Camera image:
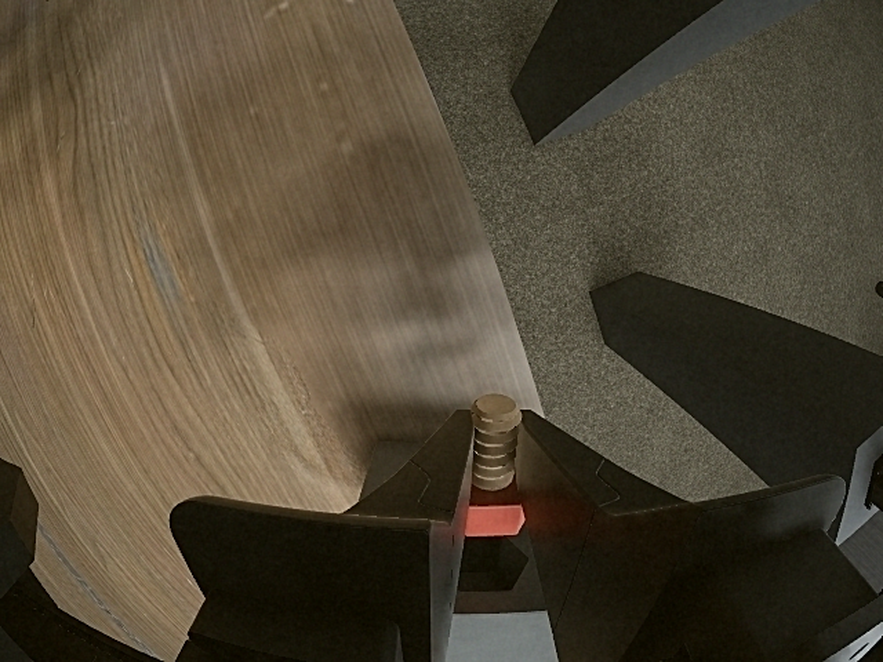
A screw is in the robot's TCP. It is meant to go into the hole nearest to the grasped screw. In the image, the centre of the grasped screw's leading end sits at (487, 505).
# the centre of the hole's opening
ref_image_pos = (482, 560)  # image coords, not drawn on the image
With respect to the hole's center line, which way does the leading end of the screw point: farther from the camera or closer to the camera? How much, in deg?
7 degrees farther

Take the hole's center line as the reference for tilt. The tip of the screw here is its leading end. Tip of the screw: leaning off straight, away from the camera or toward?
Away
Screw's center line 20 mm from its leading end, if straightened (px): (493, 447)

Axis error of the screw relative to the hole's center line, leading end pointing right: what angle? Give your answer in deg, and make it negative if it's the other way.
0
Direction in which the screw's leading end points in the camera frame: [-0.01, 0.93, 0.37]
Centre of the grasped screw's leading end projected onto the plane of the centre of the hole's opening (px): (480, 564)

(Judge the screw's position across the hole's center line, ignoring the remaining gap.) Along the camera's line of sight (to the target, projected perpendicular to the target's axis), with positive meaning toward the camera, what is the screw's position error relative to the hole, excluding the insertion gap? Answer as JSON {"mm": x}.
{"mm": 2.2}

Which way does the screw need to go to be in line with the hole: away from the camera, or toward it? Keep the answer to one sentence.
It needs to go away from the camera.
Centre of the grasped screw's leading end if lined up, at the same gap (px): (489, 501)
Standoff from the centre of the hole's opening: 25.6 mm

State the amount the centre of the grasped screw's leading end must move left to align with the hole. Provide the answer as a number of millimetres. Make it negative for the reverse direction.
-0.5
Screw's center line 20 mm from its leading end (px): (493, 452)
